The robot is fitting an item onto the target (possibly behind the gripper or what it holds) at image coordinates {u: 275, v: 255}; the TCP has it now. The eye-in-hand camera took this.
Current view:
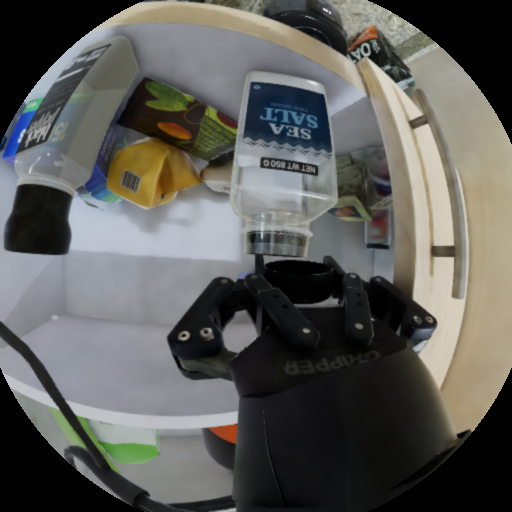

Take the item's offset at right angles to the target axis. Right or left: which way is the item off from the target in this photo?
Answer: It's off to the right.
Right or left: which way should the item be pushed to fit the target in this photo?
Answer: It should be pushed to the left.
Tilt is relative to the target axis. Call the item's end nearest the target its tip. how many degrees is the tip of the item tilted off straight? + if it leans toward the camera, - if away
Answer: +10°
